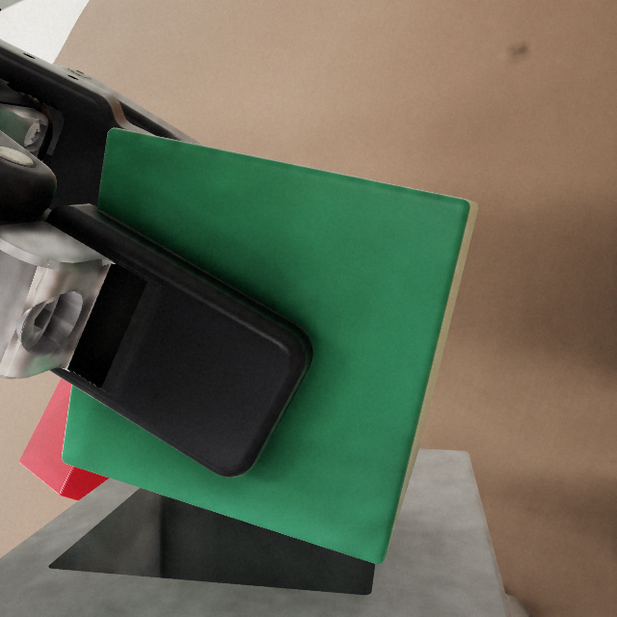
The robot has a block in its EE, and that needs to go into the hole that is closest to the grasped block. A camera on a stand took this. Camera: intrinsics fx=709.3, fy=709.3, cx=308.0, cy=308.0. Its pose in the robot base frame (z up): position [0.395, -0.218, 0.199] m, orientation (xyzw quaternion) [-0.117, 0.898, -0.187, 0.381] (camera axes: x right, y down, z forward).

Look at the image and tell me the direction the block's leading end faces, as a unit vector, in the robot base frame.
[0.21, 0.89, -0.40]
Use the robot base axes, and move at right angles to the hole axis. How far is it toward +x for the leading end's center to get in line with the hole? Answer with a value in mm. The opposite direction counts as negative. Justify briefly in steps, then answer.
Move to the right ≈ -3.9 mm, along [-0.63, -0.36, -0.69]
Move away from the viewer ≈ 10.2 mm, along [0.78, -0.29, -0.55]
x: -3.9 × -0.63 + 10.2 × 0.78 = 10.4 mm
Answer: 10.4
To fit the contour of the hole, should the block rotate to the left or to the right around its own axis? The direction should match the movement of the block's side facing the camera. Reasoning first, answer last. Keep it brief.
Across its leading end, its midline runs from (137, 416) to (404, 496)
Matched to the hole, that would run from (132, 420) to (405, 491)
So it's rolled about 5° to the left
Answer: Right
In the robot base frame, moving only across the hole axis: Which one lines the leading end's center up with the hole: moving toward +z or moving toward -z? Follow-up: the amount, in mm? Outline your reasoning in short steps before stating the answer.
Move to the right ≈ -3.9 mm, along [-0.63, -0.36, -0.69]
Move away from the viewer ≈ 10.2 mm, along [0.78, -0.29, -0.55]
z: -3.9 × -0.69 + 10.2 × -0.55 = -2.9 mm
Answer: 2.9 mm -z
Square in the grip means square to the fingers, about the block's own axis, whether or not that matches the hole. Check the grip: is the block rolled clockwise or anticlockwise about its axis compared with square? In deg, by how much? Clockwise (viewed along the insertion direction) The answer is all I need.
0°
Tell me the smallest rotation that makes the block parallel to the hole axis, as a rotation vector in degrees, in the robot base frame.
[-3, 6, 11]
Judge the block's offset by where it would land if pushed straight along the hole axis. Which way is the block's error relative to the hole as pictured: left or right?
Right
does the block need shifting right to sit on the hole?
no
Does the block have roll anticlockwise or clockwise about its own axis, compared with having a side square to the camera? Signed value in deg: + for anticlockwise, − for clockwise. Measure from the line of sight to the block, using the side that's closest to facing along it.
-14
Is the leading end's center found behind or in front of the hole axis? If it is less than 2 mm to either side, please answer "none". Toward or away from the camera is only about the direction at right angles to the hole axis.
In front
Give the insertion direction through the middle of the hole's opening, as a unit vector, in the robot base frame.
[0.00, 0.88, -0.47]
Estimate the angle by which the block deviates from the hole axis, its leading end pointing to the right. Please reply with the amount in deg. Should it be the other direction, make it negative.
-10
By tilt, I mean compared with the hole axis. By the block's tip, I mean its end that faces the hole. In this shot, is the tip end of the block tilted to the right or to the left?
It's tilted to the left.
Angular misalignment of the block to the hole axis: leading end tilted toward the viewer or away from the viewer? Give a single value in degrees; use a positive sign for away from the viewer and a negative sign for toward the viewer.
7
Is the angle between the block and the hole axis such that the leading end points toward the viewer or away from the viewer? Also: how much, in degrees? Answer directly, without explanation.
7° away
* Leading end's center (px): (265, 454)
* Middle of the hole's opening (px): (243, 519)
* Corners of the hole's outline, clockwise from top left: (45, 568), (160, 469), (385, 483), (371, 595)
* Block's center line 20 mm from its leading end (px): (288, 342)
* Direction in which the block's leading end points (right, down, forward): [-0.20, 0.96, 0.19]
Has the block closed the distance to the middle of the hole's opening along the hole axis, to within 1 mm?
No
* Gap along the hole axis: 15.0 mm
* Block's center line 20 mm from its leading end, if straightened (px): (266, 337)
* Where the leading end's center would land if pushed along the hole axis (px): (265, 541)
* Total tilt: 12°
